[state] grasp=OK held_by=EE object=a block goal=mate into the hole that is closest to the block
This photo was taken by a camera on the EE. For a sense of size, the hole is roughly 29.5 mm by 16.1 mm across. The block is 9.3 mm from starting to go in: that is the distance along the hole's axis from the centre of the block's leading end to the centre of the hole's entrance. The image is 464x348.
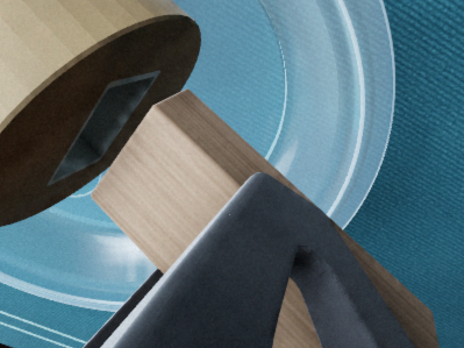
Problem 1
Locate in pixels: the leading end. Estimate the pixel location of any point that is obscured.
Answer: (137, 141)
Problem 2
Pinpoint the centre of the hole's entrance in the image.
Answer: (103, 128)
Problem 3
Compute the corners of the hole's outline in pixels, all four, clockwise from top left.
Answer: (108, 88), (155, 76), (100, 157), (51, 181)
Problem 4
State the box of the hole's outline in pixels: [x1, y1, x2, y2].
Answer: [51, 76, 155, 181]
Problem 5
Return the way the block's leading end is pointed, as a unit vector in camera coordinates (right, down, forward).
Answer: [-0.72, -0.67, 0.18]
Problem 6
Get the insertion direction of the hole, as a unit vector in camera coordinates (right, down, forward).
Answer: [-0.69, -0.69, 0.23]
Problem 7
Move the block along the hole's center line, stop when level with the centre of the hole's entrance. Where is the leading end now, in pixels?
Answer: (108, 110)
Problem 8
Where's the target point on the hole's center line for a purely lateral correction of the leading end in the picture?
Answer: (130, 158)
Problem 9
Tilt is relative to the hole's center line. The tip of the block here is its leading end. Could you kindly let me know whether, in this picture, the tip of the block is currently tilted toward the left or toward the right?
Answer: The tip is tilted toward the left.
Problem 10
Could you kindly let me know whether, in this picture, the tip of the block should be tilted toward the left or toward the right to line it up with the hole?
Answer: The tip should be tilted toward the right.
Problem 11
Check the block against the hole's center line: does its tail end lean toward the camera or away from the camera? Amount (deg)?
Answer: 3 deg away
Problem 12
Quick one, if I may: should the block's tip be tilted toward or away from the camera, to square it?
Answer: Away
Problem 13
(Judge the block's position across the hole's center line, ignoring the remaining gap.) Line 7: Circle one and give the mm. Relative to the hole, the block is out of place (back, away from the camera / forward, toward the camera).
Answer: Forward, toward the camera, 7 mm
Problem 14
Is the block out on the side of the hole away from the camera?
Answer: No
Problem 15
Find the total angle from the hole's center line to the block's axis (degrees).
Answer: 4
